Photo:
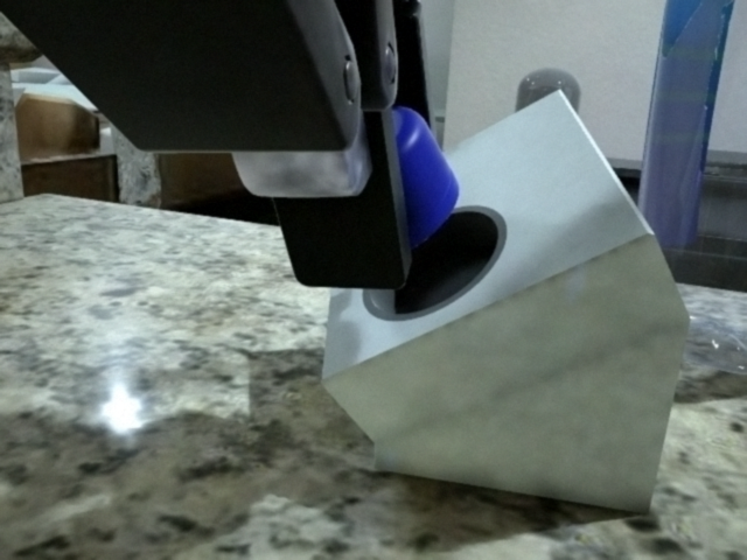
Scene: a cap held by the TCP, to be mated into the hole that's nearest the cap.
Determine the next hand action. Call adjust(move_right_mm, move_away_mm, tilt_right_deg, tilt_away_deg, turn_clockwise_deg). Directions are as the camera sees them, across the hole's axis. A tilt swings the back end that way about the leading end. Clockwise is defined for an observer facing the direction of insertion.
adjust(1.8, 1.0, -3, 3, 0)

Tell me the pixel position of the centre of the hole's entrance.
(431, 260)

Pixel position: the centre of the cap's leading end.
(391, 216)

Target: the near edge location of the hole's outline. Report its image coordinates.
(455, 294)

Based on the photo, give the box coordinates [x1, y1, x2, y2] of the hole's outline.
[369, 211, 497, 314]

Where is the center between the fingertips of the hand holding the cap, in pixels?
(375, 217)

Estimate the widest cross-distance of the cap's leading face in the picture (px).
148

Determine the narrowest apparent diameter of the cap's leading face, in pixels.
73

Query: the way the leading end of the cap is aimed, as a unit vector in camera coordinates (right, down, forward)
[0.46, 0.70, 0.55]

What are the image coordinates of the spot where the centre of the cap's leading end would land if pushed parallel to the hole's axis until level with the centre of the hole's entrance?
(425, 266)
